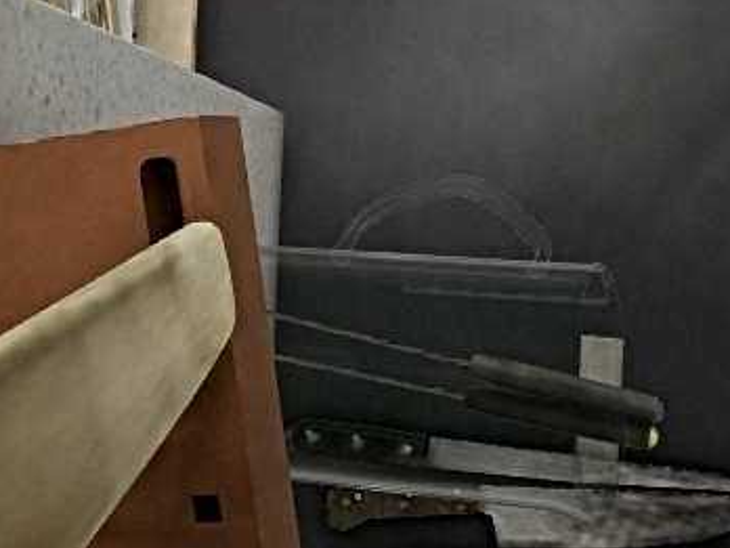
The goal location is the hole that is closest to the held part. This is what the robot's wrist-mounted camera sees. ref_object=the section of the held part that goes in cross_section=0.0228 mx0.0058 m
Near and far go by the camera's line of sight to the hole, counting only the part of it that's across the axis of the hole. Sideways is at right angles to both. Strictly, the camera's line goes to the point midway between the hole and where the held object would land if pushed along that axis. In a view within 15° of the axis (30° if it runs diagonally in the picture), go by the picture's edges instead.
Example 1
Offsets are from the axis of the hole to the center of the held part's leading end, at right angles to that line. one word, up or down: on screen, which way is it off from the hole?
down
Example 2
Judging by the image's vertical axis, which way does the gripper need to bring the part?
Up
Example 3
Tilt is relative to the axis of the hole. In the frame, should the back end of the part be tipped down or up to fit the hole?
up
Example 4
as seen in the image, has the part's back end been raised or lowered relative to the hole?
it's been lowered.
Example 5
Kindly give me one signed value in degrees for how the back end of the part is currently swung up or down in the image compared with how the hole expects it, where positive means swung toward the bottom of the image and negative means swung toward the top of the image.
+3°
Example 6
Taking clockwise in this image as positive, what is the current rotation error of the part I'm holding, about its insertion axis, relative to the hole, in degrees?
-2°
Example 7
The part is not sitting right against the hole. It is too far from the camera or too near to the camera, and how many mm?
Too near to the camera, by 10.1 mm.
